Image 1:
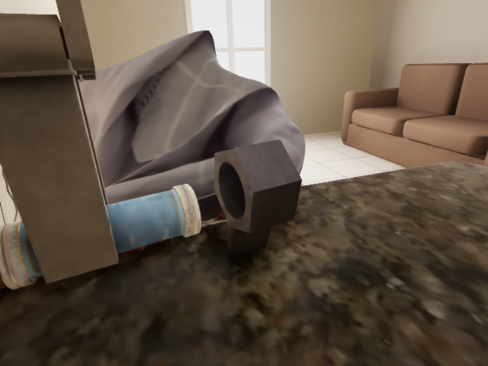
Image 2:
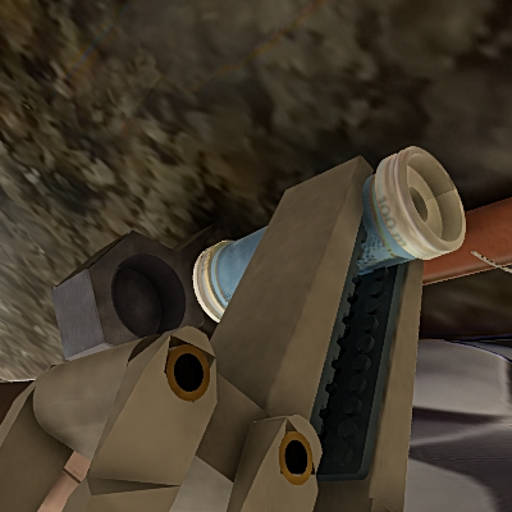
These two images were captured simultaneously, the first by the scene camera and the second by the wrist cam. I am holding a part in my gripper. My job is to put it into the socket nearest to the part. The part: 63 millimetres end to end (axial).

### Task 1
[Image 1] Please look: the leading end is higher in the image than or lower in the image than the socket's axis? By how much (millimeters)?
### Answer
2.9 mm lower

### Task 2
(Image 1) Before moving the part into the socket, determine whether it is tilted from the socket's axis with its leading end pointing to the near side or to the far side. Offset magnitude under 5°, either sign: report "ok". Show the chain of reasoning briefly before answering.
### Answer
Leading end at (193, 208)
50 mm back along its center line: (46, 246)
If it were straight, that would be at (46, 246)
The difference has a component of 0.3 px to the far side
At about 0.61 px/mm, that's 0.3 / 0.61 = 0.5 mm
Its back end leans asin(0.5 / 50) = 1° that way, so its leading end points to the near side
=> ok

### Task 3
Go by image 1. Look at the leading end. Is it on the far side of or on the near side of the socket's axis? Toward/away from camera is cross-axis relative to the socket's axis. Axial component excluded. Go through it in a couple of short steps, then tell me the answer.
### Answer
Image 1: leading end at (193, 208), socket at (230, 190)
Image 2: leading end at (223, 286), socket at (149, 296)
Let g be the gap along the axis, d the offset away from image 1's camera, and s the offset downward in image 1
s ≈ 2.9 mm
In image 1 it looks 16.4 mm out along the axis: 0.92 g + 0.39 d - 0.01 s = 16.4
In image 2 it looks 5.7 mm across the axis (down is positive): 0.57 d - 0.82 s = 5.7
Solving: g = 11.8 mm, d = 14.2 mm
=> Far side
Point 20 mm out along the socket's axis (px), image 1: (179, 203)
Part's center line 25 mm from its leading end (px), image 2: (294, 256)
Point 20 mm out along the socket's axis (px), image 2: (197, 273)
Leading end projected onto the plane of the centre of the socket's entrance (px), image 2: (195, 298)
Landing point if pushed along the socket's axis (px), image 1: (219, 201)

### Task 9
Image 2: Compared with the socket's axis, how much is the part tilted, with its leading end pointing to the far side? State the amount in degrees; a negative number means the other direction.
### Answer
0

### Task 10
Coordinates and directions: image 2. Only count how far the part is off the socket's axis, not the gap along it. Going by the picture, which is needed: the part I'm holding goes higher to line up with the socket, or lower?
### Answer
higher

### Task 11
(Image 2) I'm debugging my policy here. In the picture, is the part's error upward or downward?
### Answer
Downward
